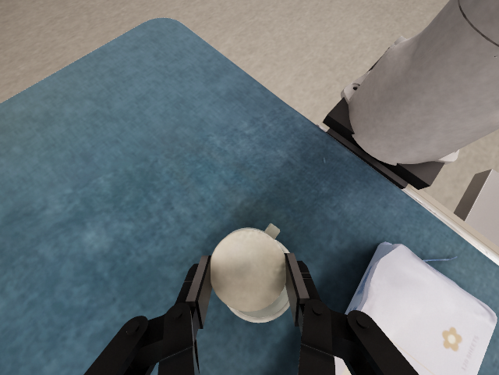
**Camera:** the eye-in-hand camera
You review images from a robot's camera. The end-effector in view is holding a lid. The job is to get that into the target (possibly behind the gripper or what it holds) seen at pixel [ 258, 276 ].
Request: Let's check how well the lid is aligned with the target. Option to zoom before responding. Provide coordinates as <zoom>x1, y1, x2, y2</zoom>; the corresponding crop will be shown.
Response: <zoom>150, 160, 350, 360</zoom>
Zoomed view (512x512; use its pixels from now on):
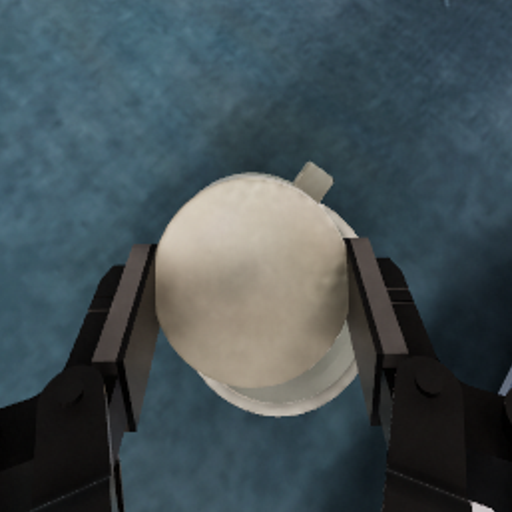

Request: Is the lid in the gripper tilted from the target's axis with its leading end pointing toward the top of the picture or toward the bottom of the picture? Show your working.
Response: Leading end at (252, 259)
10 mm back along its center line: (252, 270)
If it were straight, that would be at (252, 263)
The difference has a component of 7.5 px toward the bottom of the picture
At about 3.75 px/mm, that's 7.5 / 3.75 = 2.0 mm
Its back end leans asin(2.0 / 10) = 12° that way, so its leading end points toward the top of the picture
Answer: up

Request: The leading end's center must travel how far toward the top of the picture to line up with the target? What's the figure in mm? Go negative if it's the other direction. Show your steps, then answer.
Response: Leading end at (252, 259), target at (277, 297)
Gap along the axis ≈ 28.9 mm
Pushed straight in, it lands at (251, 252)
Its miss has a component of 45.2 px toward the top of the picture
Scale that way ≈ 2.98 px/mm
Offset = 45.2 / 2.98 = 15.2 mm
Answer: -15.2

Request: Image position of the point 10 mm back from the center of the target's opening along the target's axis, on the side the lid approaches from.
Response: (279, 302)

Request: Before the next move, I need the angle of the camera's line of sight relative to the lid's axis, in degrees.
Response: 17 deg

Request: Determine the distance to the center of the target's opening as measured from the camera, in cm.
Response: 18.5 cm

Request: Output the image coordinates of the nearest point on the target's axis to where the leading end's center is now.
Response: (284, 314)
